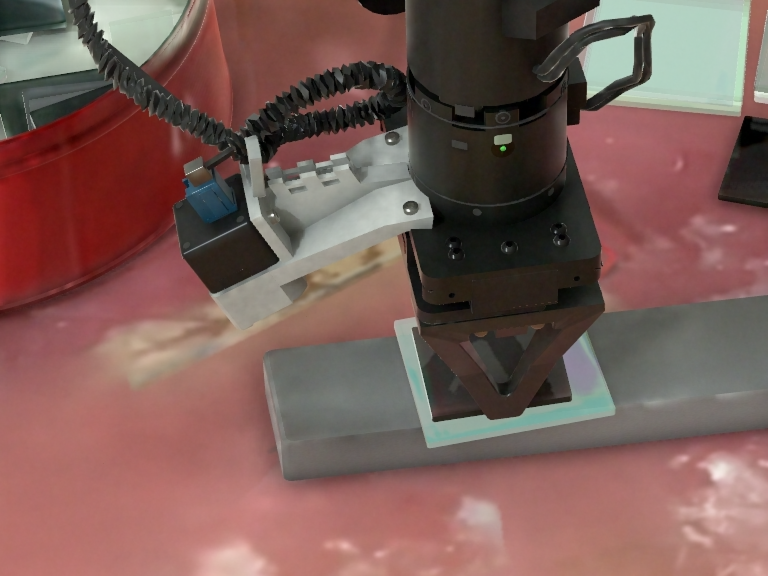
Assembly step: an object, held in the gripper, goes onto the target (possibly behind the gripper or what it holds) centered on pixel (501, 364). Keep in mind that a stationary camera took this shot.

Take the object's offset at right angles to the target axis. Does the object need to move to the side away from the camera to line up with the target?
Yes
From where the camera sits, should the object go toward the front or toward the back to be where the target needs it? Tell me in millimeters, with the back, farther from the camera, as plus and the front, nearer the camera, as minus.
+12 mm
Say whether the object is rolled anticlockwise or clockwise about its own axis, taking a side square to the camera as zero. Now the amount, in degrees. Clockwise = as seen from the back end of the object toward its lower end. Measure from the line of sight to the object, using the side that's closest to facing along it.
Anticlockwise, 10.9°
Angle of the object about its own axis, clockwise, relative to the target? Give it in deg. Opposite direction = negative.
2.5
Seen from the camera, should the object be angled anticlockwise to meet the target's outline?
Yes
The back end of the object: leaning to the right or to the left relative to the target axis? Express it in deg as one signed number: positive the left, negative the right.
0.2
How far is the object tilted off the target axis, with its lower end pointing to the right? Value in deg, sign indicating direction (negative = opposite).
0.2
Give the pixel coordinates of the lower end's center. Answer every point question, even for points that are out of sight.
(492,366)
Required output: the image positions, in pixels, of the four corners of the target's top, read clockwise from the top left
(389,320), (571,288), (617,410), (427,443)
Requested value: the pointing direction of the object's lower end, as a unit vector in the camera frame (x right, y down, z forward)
[0.03, 0.72, 0.69]
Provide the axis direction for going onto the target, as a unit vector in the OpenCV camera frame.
[0.03, 0.72, 0.70]
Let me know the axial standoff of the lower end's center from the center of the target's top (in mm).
11 mm
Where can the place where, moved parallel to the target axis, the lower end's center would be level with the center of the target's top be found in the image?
(492,386)
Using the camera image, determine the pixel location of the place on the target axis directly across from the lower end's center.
(501,344)
